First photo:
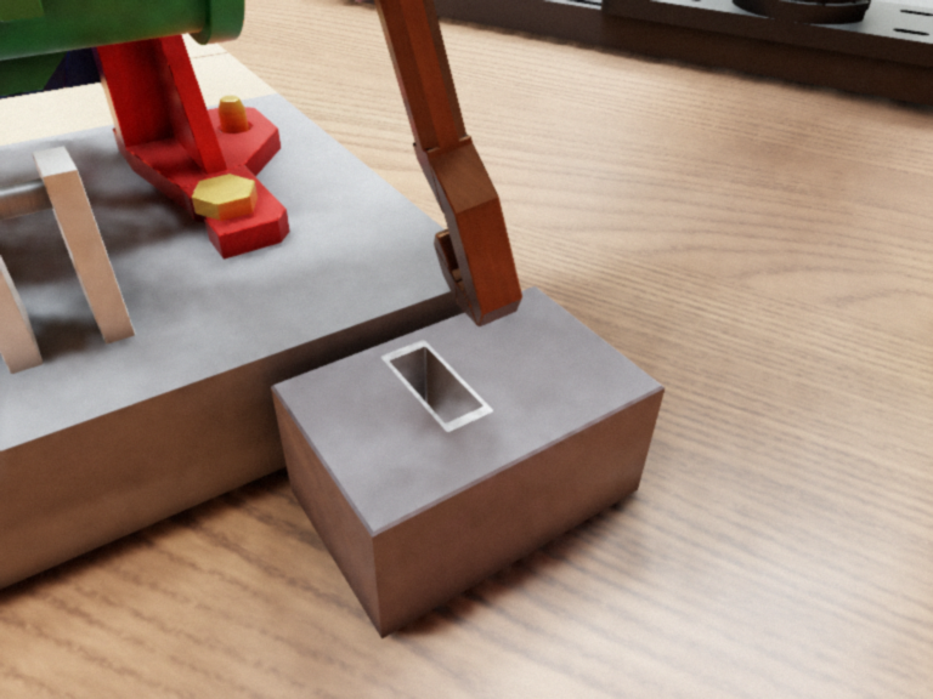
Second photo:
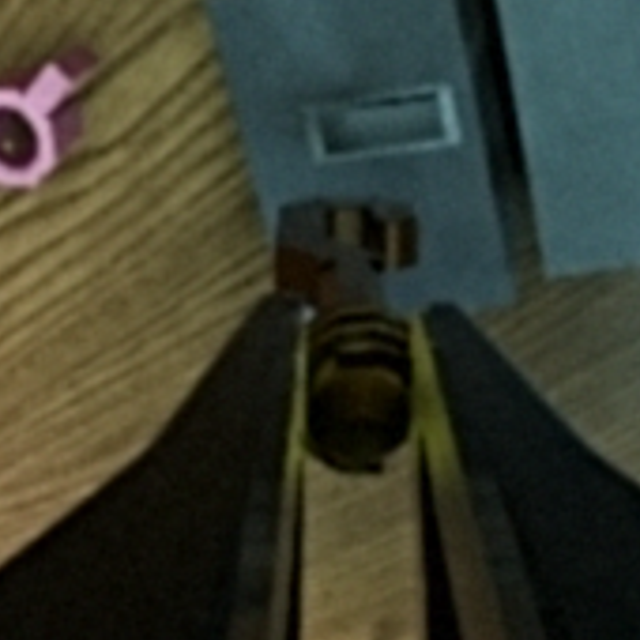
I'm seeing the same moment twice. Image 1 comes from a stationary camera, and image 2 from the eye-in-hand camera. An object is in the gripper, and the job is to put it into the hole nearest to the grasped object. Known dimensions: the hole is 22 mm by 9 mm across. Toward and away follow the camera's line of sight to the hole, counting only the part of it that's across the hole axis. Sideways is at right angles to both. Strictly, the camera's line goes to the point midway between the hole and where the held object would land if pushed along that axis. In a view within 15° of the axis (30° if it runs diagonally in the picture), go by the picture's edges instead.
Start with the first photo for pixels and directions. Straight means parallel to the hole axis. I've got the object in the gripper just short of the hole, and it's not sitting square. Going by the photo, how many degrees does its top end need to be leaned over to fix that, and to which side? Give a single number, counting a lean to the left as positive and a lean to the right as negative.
-15°

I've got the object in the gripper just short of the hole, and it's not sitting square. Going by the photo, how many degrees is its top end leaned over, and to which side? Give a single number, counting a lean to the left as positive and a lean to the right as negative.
15°

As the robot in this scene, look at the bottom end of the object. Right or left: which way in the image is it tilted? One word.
right

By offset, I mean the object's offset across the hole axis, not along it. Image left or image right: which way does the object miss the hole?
Image right

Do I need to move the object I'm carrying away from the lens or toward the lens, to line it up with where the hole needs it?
I need to move it toward the lens.

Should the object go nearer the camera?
Yes

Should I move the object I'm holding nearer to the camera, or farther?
I should move it nearer.

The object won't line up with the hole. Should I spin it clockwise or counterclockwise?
Spin it 11° counterclockwise.

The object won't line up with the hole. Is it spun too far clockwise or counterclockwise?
It's spun 11° too far clockwise.

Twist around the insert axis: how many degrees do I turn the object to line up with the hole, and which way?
11°, counterclockwise

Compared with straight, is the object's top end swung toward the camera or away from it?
The top end is swung away from the camera.

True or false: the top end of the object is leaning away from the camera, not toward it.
True
